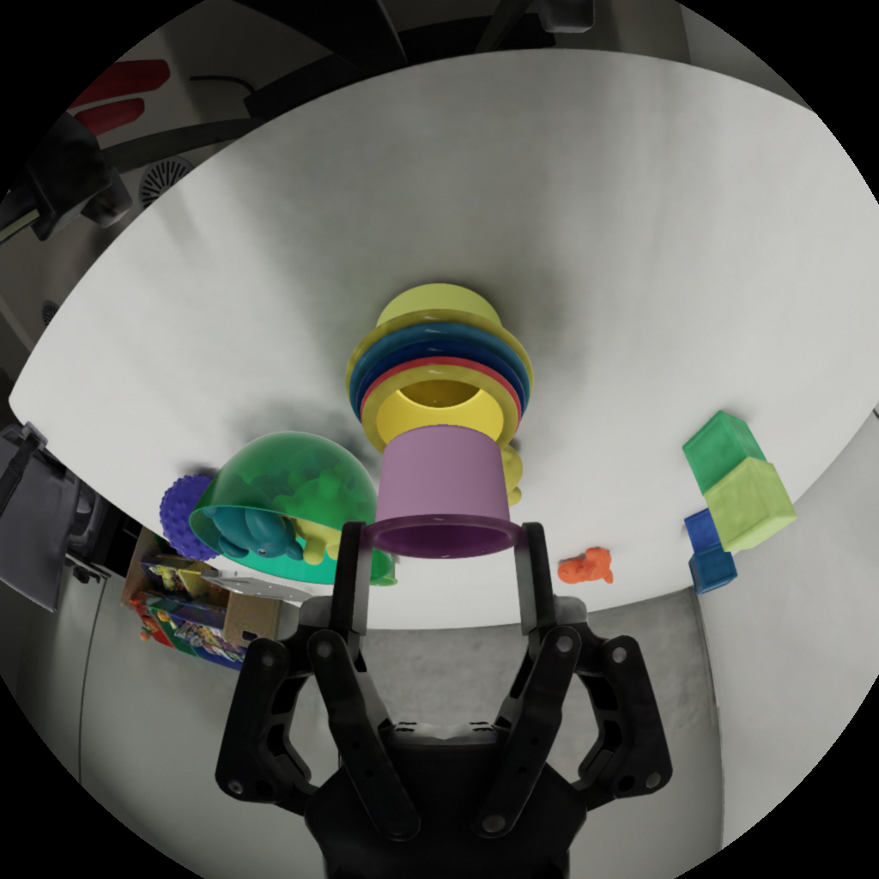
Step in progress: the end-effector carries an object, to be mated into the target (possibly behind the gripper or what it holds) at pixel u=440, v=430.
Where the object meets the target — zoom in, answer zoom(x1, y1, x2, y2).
zoom(270, 340, 580, 650)
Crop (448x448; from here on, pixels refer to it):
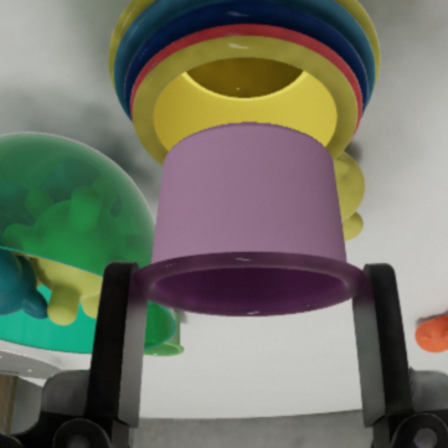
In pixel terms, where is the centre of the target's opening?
(245, 130)
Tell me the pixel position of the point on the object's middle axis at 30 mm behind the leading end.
(249, 264)
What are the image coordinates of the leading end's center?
(248, 163)
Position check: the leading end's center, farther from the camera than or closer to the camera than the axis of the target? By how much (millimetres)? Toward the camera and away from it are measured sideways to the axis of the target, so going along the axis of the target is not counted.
farther, 4.3 mm
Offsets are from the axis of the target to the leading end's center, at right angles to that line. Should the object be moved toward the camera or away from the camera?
toward the camera
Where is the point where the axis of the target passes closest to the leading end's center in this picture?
(245, 153)
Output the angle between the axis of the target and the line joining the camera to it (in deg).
49 deg
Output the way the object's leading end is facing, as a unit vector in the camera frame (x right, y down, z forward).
[0.00, -0.86, 0.51]
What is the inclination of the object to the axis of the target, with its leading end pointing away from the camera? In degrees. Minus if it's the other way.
-8
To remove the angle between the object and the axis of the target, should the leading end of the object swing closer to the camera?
no
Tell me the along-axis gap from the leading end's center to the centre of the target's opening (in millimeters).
8.6 mm
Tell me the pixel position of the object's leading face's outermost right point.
(328, 162)
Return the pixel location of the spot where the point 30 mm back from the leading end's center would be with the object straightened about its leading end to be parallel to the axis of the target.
(249, 258)
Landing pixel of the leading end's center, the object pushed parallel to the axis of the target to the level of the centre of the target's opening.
(248, 139)
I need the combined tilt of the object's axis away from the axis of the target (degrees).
8 deg
